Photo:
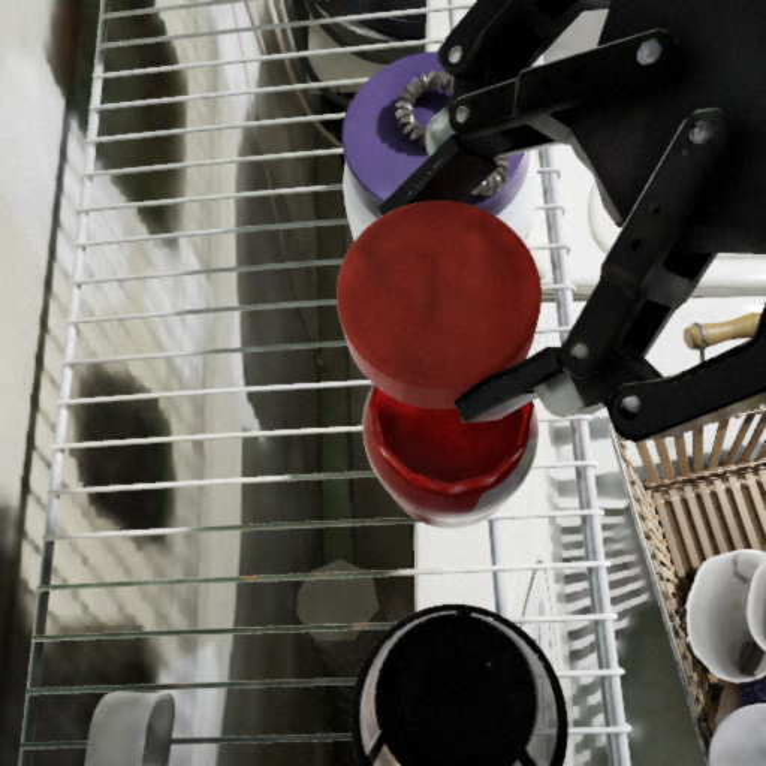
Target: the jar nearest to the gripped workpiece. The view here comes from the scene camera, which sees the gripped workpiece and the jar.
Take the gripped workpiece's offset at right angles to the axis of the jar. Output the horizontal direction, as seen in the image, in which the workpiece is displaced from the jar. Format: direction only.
left
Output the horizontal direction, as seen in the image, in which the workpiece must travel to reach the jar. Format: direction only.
right
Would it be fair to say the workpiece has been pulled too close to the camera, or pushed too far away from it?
pushed
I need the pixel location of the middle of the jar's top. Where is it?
(450, 404)
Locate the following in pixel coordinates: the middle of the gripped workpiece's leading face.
(438, 317)
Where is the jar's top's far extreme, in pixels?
(451, 327)
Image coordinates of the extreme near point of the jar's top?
(449, 486)
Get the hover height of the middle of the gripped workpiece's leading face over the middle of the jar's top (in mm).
20.2 mm
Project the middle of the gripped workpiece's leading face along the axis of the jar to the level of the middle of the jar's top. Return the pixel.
(438, 339)
